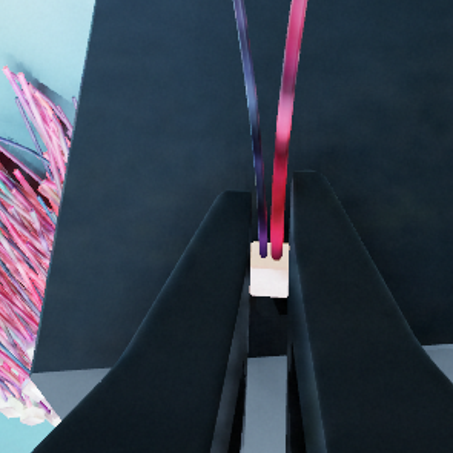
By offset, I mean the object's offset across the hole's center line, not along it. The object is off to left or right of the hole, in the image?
Left

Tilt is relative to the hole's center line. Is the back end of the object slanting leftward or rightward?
It slants rightward.

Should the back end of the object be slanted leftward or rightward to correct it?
It should be slanted leftward.

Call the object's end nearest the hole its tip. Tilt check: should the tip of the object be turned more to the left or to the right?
right
